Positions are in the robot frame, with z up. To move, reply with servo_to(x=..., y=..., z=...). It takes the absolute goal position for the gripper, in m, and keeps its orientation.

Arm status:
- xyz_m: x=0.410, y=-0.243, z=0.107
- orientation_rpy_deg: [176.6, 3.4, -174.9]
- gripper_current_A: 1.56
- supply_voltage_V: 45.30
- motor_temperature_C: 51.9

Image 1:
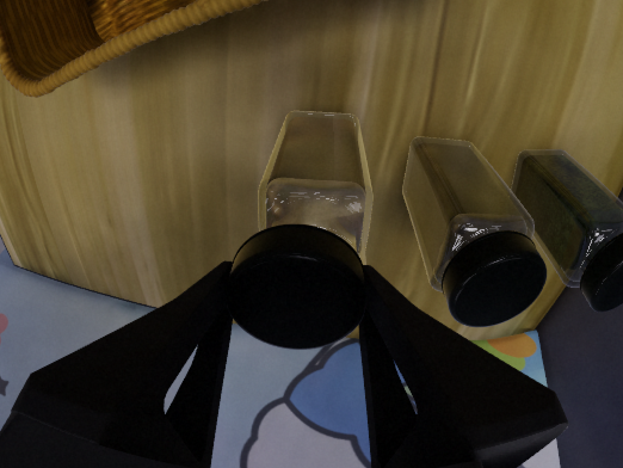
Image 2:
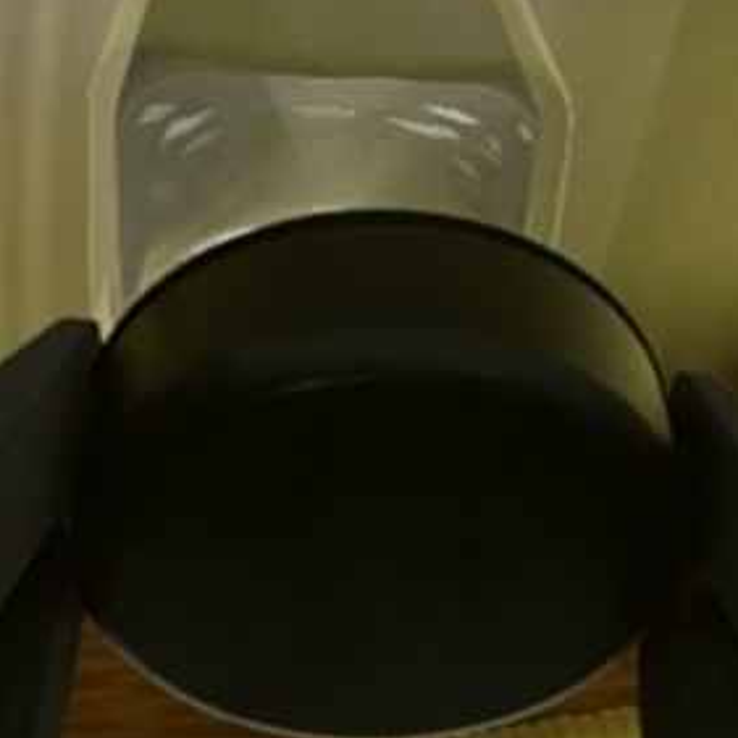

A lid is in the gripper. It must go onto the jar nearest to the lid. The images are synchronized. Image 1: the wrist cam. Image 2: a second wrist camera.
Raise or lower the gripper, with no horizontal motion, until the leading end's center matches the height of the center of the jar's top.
servo_to(x=0.410, y=-0.243, z=0.103)

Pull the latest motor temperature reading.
51.9 C
